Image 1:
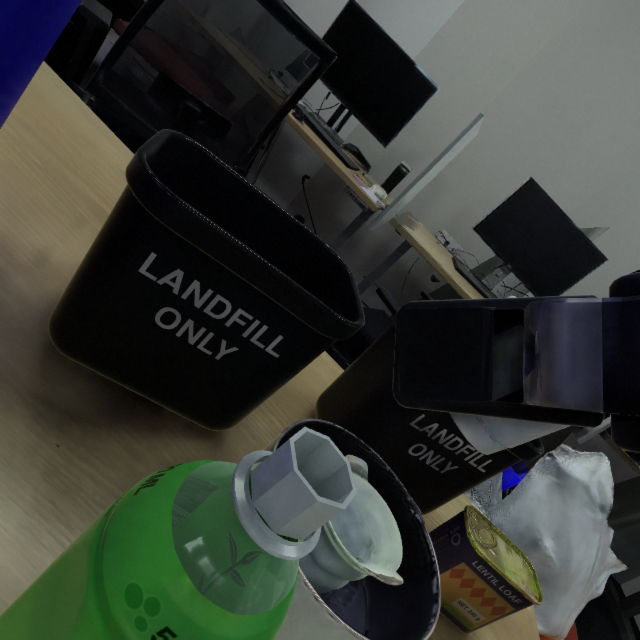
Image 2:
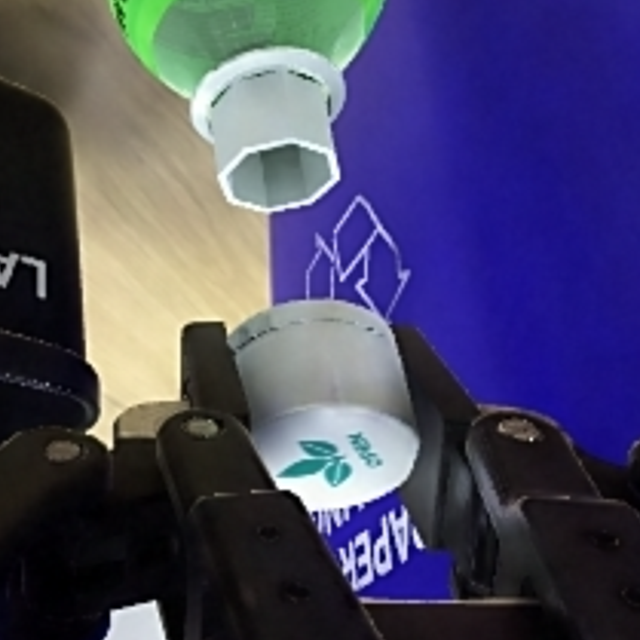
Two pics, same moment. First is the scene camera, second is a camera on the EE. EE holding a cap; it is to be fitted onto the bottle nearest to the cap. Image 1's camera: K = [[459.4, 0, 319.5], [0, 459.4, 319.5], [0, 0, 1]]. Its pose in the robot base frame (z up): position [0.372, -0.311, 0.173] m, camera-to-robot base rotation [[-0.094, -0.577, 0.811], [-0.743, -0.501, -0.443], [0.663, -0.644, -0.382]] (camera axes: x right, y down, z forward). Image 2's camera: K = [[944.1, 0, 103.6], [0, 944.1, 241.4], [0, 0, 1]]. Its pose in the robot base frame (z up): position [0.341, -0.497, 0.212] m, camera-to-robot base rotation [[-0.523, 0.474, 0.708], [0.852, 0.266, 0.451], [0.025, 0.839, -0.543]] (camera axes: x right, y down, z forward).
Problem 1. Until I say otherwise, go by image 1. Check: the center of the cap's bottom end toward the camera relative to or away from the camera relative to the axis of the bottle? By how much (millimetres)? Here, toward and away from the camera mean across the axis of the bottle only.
0 mm

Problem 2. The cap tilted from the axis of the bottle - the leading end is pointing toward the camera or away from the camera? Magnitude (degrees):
1° away

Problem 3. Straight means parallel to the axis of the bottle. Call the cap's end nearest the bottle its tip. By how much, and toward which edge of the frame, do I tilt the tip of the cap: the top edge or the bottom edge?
13° toward the bottom edge

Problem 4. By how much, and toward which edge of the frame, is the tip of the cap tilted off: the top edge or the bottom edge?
13° toward the top edge

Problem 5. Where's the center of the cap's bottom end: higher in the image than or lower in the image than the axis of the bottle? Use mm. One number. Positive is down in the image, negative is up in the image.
+6

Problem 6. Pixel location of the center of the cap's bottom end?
x=459, y=392

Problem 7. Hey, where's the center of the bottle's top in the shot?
x=323, y=465

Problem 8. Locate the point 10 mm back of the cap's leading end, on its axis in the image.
x=500, y=375

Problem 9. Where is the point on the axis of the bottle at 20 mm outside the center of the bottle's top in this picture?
x=376, y=424

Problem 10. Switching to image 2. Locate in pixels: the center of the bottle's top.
x=279, y=177

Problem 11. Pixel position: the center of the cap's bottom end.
x=305, y=356

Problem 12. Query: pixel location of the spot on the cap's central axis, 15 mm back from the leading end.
x=318, y=431

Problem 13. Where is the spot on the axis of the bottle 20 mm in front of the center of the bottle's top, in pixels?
x=292, y=263

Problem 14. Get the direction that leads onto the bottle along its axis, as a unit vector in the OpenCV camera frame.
[-0.03, -0.84, 0.54]

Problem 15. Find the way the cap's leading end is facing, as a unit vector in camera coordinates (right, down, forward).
[0.01, -0.70, 0.72]

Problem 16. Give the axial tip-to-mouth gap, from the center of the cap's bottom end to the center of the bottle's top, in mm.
42

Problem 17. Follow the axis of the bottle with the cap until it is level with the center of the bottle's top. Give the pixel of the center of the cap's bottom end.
x=274, y=160

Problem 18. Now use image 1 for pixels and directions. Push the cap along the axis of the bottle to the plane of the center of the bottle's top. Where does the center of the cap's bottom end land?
x=337, y=483

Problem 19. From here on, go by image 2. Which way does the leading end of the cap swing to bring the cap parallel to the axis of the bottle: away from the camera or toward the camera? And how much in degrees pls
13° toward

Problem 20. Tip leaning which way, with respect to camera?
Away from the camera.

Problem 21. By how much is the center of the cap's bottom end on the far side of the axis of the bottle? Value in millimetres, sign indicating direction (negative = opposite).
-6

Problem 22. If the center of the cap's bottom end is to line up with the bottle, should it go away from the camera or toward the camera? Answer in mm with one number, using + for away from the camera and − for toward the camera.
+6
